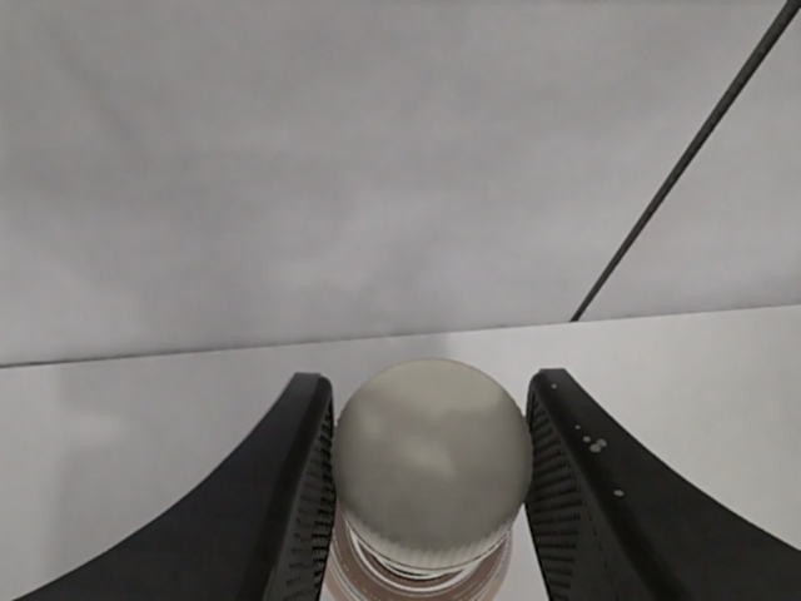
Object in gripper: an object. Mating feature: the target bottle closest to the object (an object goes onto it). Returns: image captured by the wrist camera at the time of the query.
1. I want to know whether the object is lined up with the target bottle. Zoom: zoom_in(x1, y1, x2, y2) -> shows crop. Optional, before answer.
zoom_in(250, 261, 590, 601)
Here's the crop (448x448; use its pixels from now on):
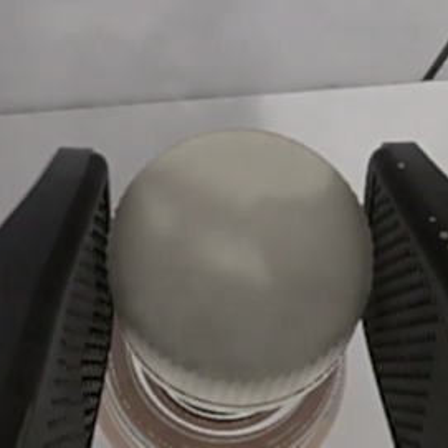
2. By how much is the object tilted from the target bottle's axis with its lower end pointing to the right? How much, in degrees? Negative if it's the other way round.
0.2
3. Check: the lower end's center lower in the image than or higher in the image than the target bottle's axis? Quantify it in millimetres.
6 mm higher
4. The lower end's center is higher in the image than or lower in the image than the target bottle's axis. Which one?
higher
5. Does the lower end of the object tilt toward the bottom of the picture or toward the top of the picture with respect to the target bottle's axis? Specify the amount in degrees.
11.4 degrees down
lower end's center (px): (236, 285)
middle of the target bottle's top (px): (226, 331)
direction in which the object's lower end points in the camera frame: [0.00, 0.52, 0.86]
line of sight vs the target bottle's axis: 4.0 degrees
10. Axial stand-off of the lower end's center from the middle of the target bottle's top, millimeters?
Hard to tell when looking along the axis: about 1 to 15 mm. A look from the side would settle it.
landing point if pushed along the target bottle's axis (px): (235, 288)
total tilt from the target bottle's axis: 11.4 degrees
